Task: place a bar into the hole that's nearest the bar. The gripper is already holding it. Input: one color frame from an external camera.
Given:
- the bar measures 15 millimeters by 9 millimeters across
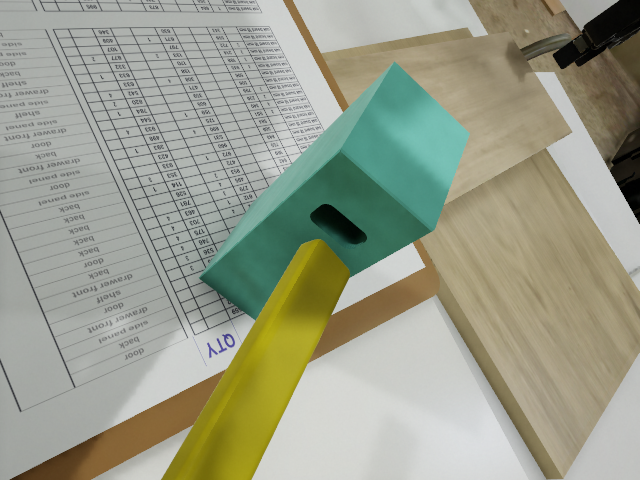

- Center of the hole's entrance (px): (338, 227)
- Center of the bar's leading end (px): (327, 256)
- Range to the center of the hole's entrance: 15.0 cm
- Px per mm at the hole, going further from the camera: 2.2
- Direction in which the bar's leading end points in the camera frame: [0.39, -0.68, 0.62]
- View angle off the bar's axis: 52.7°
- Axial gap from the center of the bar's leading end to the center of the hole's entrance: 12 mm
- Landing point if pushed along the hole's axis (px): (343, 225)
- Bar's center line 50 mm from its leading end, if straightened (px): (239, 424)
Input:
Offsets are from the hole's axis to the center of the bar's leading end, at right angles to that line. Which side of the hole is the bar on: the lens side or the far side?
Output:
the lens side
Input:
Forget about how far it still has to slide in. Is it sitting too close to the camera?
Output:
Yes
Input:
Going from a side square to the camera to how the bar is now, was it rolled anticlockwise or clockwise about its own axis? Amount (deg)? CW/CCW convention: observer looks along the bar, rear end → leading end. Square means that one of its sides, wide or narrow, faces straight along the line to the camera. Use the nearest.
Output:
Clockwise, 31.0°
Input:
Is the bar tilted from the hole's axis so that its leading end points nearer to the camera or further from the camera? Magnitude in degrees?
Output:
Further, 0.5°
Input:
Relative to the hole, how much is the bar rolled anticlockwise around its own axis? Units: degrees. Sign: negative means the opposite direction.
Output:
-13.0
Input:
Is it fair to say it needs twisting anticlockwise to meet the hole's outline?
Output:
Yes
